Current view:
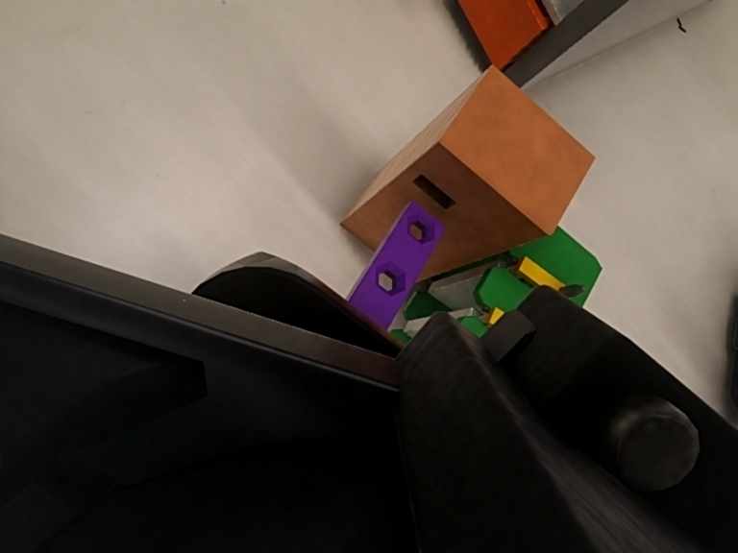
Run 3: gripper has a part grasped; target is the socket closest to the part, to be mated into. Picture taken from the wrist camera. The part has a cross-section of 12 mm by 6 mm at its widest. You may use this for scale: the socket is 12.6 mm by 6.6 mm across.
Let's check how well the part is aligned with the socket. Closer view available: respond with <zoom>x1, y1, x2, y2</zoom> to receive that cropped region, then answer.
<zoom>310, 150, 500, 340</zoom>
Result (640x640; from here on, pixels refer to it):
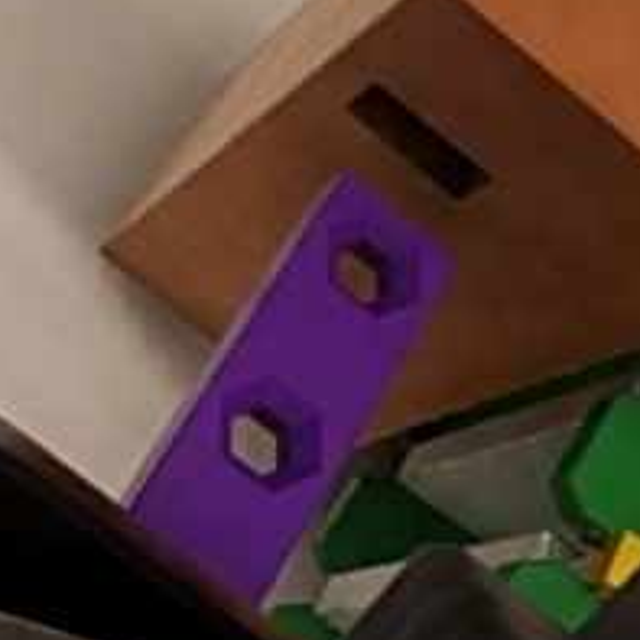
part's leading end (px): [385, 229]
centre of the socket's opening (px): [417, 143]
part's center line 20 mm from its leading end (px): [275, 410]
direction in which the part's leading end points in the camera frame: [0.47, -0.75, 0.47]
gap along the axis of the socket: 7.2 mm
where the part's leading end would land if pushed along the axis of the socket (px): [429, 164]
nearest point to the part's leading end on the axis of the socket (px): [373, 208]
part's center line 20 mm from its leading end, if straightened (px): [256, 420]
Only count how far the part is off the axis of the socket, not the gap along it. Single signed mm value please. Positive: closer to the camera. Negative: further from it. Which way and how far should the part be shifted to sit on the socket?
1.9
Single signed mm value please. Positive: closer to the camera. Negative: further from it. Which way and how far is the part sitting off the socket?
-1.9
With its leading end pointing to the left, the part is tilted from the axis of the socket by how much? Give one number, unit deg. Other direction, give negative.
2
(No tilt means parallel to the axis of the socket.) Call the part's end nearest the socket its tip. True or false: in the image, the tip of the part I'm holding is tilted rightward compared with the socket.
False
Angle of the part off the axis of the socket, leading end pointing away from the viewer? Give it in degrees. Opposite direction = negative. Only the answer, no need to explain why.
10
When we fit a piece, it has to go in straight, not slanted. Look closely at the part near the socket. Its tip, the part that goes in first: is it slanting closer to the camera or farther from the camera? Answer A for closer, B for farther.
B
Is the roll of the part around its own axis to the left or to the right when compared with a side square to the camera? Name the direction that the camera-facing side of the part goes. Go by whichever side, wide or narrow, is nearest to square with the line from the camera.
right
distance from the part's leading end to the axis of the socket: 2.5 mm
